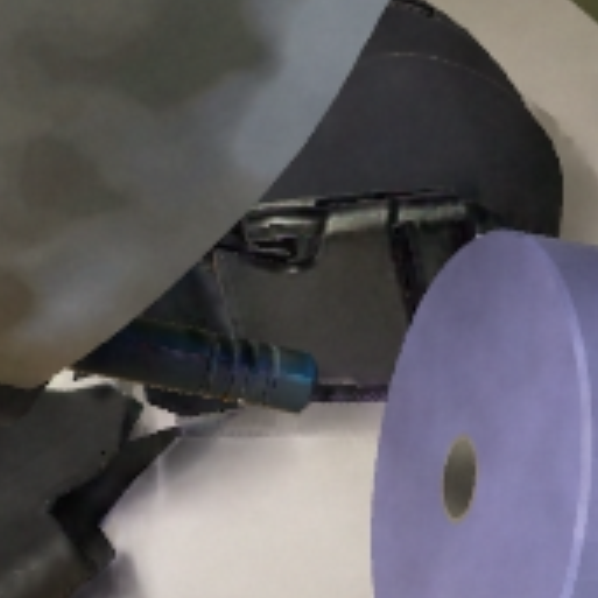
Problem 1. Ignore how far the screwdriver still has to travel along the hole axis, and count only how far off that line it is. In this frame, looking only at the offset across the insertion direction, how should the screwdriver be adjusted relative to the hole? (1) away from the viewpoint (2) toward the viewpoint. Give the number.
2
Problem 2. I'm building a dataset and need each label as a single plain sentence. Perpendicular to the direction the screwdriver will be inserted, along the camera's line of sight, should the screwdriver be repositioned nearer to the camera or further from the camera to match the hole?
It should be repositioned nearer to the camera.
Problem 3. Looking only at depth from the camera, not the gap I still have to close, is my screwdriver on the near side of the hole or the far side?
It's on the far side.
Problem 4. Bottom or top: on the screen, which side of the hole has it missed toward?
top
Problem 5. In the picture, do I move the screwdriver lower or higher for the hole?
Move it lower in the picture.
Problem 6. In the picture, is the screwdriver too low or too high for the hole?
It's too high in the picture.
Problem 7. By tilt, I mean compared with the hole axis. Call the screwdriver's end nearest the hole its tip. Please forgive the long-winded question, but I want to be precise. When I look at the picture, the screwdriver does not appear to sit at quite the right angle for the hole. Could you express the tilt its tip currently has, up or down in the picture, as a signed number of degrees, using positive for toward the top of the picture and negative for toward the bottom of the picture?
-3.0°
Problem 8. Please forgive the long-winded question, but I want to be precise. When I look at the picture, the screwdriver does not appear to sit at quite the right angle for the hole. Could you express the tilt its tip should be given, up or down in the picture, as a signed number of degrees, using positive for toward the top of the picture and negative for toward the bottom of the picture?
+3.0°
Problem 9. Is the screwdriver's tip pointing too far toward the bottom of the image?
Yes
